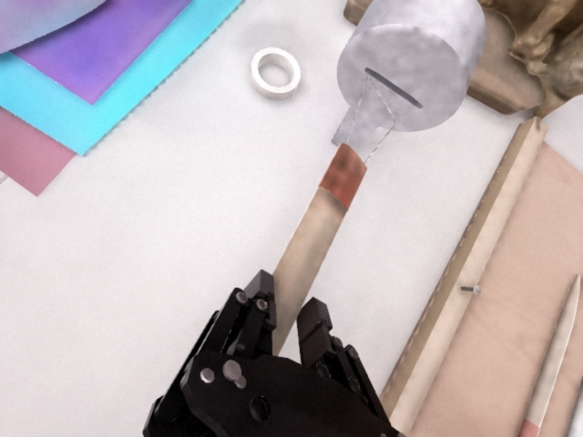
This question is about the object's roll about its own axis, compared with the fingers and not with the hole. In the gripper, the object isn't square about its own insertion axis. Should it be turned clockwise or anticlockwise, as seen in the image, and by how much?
anticlockwise, 18°
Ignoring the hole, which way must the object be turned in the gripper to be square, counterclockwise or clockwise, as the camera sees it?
It must be turned counterclockwise in the gripper.
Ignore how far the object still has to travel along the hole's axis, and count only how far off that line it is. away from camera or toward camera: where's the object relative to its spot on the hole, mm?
away from camera, 9.5 mm
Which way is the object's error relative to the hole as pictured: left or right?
Left
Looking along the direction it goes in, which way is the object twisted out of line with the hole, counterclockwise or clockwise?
It's twisted 29° clockwise out of line.
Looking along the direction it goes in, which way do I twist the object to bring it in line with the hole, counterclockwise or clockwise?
Twist it 29° counterclockwise.
